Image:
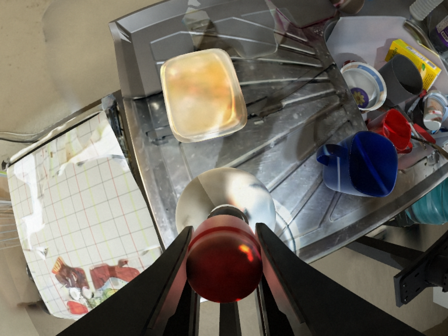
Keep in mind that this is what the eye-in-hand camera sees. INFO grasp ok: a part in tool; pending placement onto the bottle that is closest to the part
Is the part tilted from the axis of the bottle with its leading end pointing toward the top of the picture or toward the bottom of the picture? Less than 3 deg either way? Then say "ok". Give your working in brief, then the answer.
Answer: Leading end at [224, 244]
30 mm back along its center line: [224, 274]
If it were straight, that would be at [224, 265]
The difference has a component of 8.5 px toward the bottom of the picture
At about 2.88 px/mm, that's 8.5 / 2.88 = 3.0 mm
Its tail end leans asin(3.0 / 30) = 6° that way, so its leading end points toward the top of the picture
So: up
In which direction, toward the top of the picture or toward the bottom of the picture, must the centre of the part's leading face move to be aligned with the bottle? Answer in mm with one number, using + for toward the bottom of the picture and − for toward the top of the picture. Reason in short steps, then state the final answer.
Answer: Leading end at [224, 244], bottle at [227, 227]
Gap along the axis ≈ 15.0 mm
Pushed straight on, it lands at [223, 237]
Its miss has a component of 9.9 px toward the bottom of the picture
Scale that way ≈ 1.91 px/mm
Offset = 9.9 / 1.91 = 5.2 mm
So: -5.2
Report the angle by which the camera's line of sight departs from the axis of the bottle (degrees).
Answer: 9 deg
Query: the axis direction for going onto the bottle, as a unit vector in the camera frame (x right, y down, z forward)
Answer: [0.00, 0.10, 0.99]
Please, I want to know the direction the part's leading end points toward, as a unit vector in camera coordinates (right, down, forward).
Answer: [-0.01, 0.01, 1.00]
